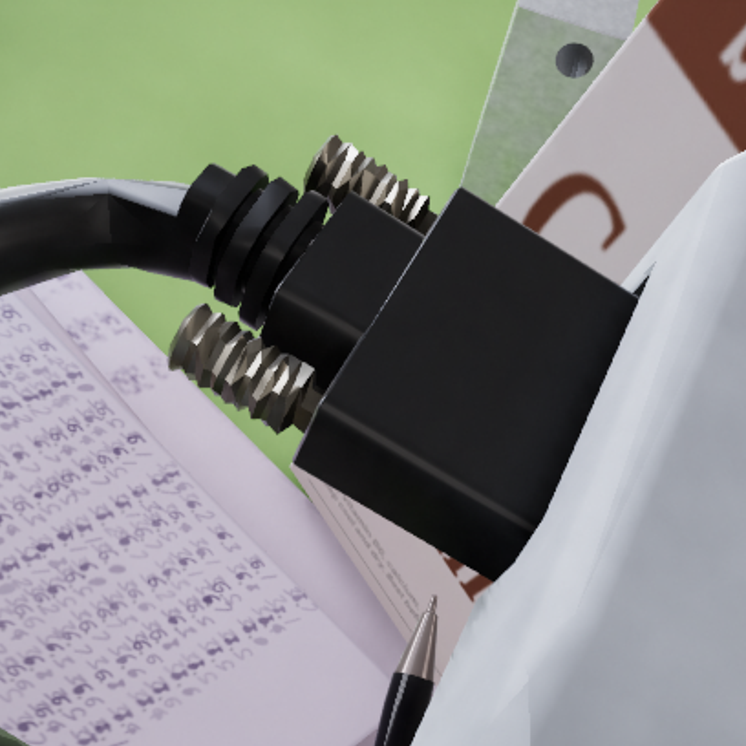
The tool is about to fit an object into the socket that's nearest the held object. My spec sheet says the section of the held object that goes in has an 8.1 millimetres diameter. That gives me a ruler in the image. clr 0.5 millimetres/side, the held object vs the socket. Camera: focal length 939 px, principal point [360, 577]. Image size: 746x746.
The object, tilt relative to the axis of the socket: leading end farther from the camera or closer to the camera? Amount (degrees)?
Closer, 11°
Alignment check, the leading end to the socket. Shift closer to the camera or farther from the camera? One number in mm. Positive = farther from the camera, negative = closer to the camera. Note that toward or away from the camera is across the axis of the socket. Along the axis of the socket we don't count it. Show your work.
Leading end at [435, 594], socket at [574, 60]
Gap along the axis ≈ 145.8 mm
Pushed straight in, it lands at [566, 66]
Its miss has a component of 6.8 px farther from the camera
Scale that way ≈ 3.81 px/mm
Offset = 6.8 / 3.81 = 1.8 mm
So: -1.8
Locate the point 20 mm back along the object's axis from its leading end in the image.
[408, 699]
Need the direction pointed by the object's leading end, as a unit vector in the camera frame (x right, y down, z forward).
[0.26, -0.94, 0.21]
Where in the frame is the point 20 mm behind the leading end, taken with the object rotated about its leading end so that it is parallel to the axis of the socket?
[410, 695]
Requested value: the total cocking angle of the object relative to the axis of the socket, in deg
11°
